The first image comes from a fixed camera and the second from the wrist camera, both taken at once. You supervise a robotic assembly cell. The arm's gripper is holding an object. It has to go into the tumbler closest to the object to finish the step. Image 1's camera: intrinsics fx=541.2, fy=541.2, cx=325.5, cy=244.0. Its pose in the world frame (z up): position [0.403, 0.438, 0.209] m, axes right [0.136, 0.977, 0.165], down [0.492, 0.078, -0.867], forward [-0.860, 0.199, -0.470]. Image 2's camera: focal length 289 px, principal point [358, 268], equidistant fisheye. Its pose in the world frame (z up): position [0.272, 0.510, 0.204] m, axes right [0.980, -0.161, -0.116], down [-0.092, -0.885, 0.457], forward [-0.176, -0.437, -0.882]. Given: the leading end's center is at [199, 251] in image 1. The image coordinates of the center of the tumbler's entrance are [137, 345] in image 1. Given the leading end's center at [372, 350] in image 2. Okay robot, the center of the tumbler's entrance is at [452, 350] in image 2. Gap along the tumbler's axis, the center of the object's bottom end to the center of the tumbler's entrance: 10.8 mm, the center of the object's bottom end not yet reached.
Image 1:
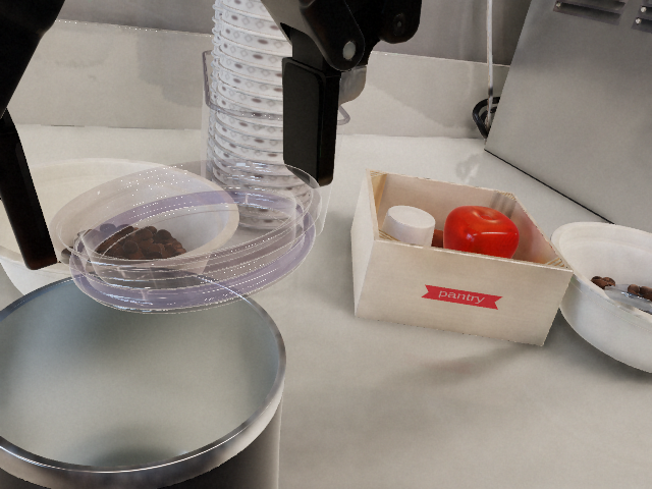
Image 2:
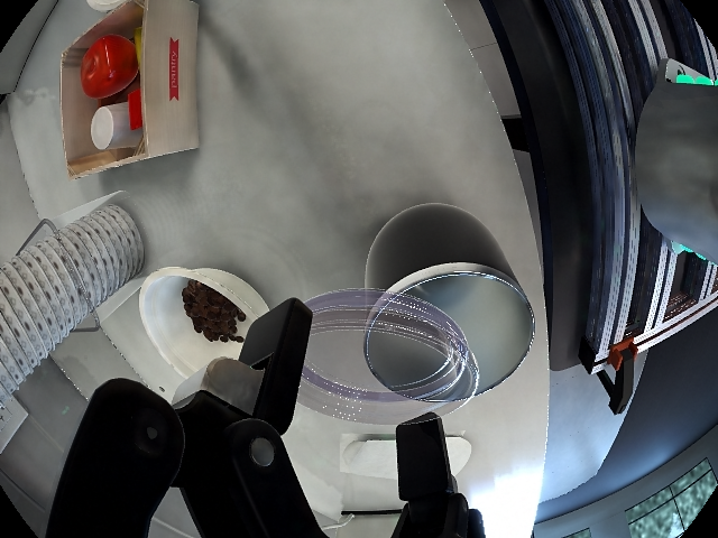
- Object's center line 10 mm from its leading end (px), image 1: [193, 222]
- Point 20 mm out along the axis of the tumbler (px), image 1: [138, 282]
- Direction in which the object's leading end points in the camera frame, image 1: [0.06, 0.89, 0.45]
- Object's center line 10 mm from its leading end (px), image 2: [370, 372]
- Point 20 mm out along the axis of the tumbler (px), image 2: [458, 384]
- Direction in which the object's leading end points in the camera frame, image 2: [0.13, -0.65, 0.75]
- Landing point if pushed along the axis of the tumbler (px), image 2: [374, 333]
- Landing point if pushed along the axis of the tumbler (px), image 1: [197, 280]
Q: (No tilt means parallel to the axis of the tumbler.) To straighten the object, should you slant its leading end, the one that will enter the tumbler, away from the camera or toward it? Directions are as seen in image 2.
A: away
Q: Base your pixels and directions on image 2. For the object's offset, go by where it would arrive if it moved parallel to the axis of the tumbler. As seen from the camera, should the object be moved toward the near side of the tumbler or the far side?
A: far
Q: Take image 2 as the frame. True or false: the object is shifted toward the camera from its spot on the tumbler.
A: True
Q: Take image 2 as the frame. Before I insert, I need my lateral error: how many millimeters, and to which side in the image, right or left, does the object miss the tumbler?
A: 32.7 mm, left
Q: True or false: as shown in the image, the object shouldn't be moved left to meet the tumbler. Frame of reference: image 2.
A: True
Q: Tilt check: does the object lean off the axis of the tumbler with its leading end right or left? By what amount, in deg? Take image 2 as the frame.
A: 3° right
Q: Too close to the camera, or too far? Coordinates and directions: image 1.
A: Too far.
